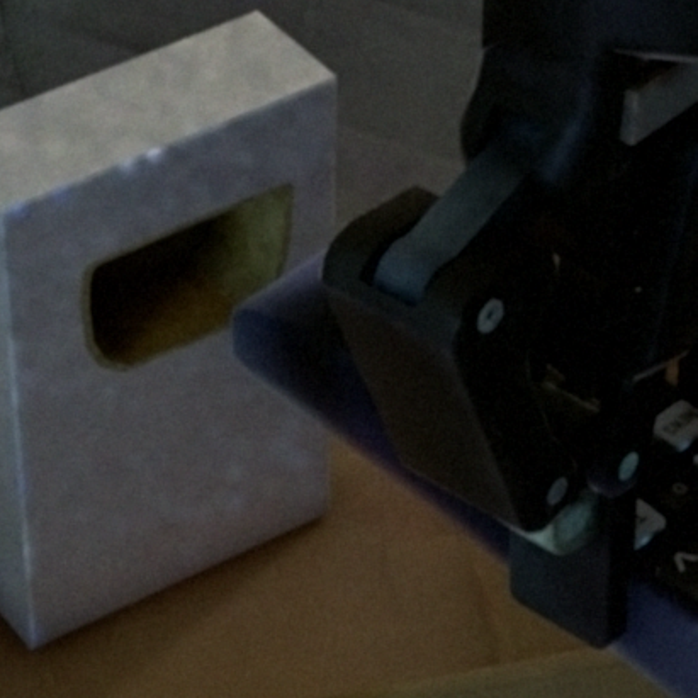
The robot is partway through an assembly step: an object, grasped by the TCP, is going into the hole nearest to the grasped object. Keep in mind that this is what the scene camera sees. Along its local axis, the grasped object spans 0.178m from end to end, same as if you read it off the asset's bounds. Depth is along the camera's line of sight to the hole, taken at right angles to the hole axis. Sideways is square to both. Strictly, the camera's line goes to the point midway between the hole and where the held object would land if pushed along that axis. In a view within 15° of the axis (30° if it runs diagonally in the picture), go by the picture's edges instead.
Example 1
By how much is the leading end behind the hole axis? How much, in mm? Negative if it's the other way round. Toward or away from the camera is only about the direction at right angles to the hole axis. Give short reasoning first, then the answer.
Leading end at (302, 278), hole at (188, 284)
Gap along the axis ≈ 15.8 mm
Pushed straight in, it lands at (256, 236)
Its miss has a component of 16.1 px away from the viewer
Scale that way ≈ 3.39 px/mm
Offset = 16.1 / 3.39 = 4.7 mm
=> 4.7

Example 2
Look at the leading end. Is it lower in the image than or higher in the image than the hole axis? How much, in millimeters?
higher, 15.7 mm

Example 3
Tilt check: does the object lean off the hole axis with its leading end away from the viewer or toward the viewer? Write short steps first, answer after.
If it were straight, the object would be seen about 50° from end-on
It's seen about 64° from end-on
Its back end leans 64 - 50 = 14° away from the viewer, so its leading end points toward the viewer
=> toward

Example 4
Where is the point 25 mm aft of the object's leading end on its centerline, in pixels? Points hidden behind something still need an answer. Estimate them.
(398, 350)

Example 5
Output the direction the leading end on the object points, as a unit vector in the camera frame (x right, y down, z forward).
[-0.68, -0.57, 0.47]

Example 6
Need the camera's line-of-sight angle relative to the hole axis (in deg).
49 degrees

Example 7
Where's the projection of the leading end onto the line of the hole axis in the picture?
(233, 327)

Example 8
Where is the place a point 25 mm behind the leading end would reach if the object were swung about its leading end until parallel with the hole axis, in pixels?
(378, 348)
